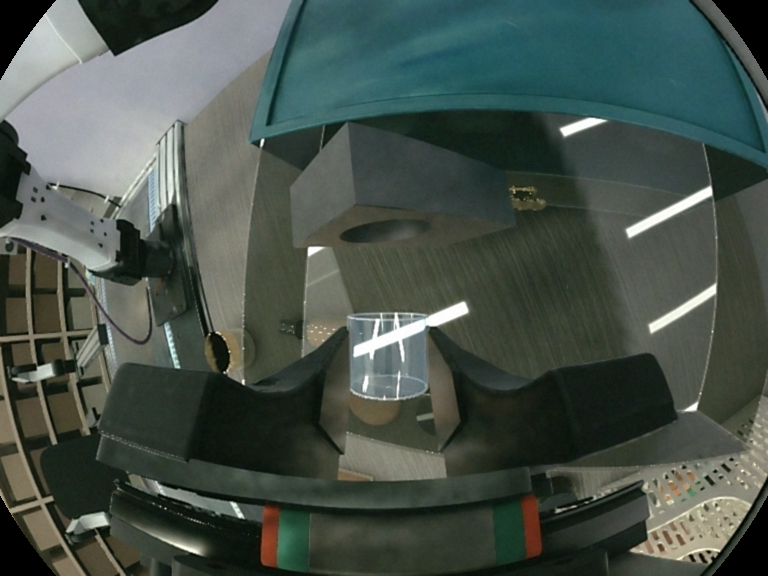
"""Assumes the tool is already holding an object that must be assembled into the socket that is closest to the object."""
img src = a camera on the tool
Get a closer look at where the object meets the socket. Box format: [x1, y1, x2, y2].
[270, 120, 570, 420]
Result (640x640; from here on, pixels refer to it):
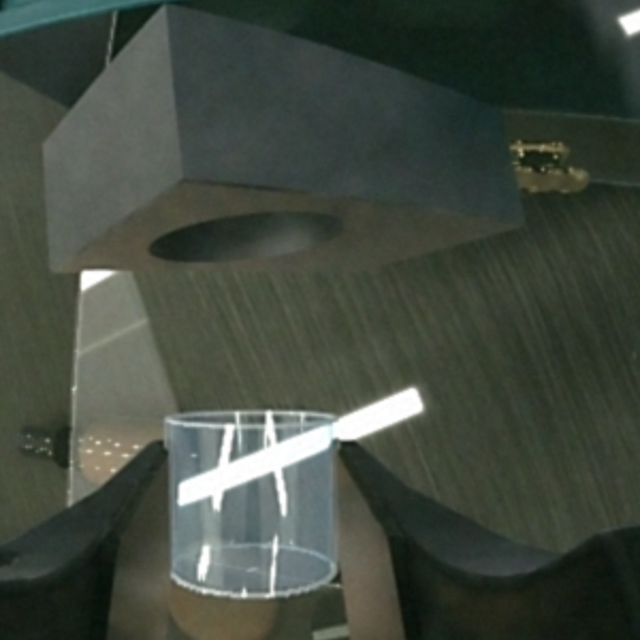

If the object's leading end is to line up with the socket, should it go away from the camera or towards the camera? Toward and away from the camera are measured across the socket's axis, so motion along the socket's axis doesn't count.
Towards

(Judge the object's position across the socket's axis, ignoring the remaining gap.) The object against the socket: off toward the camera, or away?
away

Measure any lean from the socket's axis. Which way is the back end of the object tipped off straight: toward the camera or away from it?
The back end is tipped away from the camera.

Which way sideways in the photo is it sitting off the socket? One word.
left

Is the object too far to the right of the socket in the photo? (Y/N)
N

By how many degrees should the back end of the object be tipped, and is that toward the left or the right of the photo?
7°, toward the right.

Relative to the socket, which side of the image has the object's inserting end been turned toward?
Right

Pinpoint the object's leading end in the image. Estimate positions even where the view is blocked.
[252, 416]

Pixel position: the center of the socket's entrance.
[247, 240]

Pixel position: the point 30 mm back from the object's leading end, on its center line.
[252, 548]

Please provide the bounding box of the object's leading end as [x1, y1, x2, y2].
[164, 410, 339, 424]

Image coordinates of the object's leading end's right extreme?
[338, 416]

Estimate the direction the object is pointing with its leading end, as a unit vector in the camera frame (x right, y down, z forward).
[0.00, -1.00, 0.01]

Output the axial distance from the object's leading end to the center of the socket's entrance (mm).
36.8 mm

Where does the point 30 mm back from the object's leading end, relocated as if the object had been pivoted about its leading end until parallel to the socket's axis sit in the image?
[268, 548]

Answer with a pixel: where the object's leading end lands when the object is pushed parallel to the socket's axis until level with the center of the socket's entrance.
[231, 252]

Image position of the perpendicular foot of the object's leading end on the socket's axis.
[269, 417]
